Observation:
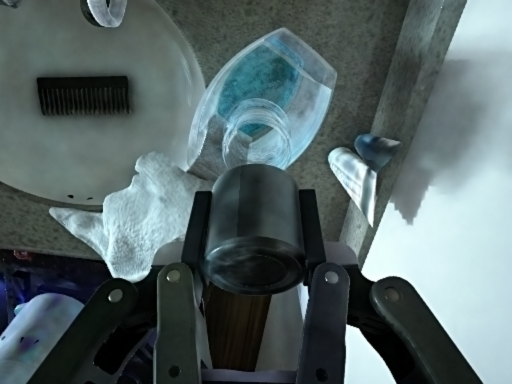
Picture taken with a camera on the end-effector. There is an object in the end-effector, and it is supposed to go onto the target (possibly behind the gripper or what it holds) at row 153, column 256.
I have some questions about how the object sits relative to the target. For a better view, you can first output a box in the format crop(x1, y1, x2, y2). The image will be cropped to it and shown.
crop(120, 70, 390, 340)
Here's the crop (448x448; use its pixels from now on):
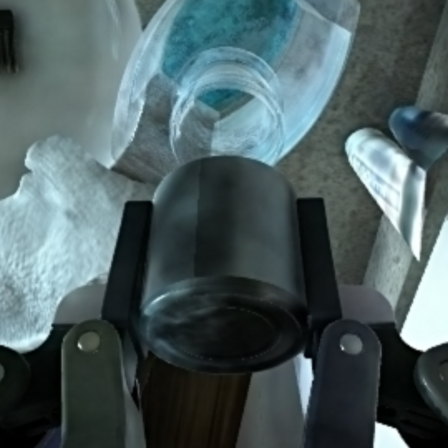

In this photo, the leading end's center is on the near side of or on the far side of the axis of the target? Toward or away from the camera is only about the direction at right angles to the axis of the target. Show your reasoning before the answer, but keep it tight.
Leading end at (226, 209), target at (227, 139)
Gap along the axis ≈ 14.0 mm
Pushed straight on, it lands at (226, 190)
Its miss has a component of 51.0 px to the far side
Scale that way ≈ 2.98 px/mm
Offset = 51.0 / 2.98 = 17.1 mm
Answer: far side

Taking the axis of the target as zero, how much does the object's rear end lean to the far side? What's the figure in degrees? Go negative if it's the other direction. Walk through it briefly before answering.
If it were straight, the object would be seen about 27° from end-on
It's seen about 46° from end-on
Its rear end leans 46 - 27 = 19° to the far side, so its leading end points to the near side
Answer: 19
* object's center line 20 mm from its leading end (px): (225, 263)
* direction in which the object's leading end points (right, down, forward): [0.01, -0.70, 0.71]
